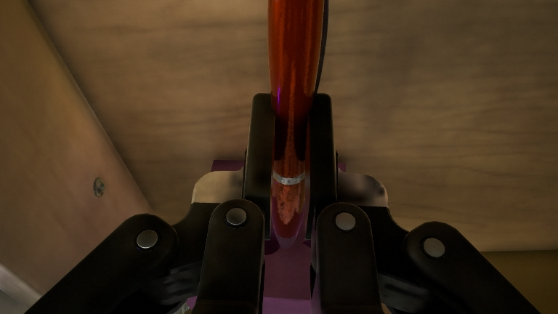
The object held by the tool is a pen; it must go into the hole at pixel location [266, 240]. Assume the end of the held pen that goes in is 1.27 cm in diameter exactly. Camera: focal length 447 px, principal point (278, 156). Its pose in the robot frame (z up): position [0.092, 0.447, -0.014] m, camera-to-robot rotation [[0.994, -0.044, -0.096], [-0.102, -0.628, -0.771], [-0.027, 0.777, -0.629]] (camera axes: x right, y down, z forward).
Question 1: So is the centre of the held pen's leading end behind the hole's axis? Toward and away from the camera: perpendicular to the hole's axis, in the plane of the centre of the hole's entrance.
no

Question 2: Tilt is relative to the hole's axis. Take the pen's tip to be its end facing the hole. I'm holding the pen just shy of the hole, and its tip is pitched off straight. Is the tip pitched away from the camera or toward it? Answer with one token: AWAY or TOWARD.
AWAY

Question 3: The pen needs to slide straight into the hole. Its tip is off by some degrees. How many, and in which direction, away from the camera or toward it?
2 degrees, away from the camera.

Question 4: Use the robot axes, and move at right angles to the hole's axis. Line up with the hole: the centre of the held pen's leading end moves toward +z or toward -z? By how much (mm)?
-z, 4.9 mm

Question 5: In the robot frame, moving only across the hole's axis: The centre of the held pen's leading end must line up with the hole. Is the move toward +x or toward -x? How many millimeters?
-x, 9.0 mm

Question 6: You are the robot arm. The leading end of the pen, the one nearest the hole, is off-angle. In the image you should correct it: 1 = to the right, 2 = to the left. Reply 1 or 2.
1

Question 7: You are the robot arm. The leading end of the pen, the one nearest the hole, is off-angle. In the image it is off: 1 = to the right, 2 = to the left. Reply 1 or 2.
2

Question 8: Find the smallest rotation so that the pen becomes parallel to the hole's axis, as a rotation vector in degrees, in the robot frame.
[-1, 0, 6]

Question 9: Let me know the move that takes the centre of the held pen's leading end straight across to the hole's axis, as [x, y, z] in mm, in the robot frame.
[-9.0, 0.0, -4.9]

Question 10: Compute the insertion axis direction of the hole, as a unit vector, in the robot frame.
[0.00, -1.00, 0.00]

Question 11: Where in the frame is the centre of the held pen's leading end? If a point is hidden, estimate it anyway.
(285, 245)

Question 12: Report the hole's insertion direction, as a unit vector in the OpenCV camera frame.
[0.10, 0.63, 0.77]

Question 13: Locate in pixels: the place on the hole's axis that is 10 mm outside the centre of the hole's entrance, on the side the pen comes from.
(264, 229)

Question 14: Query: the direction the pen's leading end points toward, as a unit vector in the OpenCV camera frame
[-0.01, 0.62, 0.78]

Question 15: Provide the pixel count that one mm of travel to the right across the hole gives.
2.3

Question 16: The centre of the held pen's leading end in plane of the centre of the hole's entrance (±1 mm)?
no

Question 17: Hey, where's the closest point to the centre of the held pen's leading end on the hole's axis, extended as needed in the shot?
(265, 235)

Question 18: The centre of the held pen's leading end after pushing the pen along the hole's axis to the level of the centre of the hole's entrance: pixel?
(286, 250)

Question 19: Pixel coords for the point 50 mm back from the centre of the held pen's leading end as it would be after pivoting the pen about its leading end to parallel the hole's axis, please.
(272, 174)
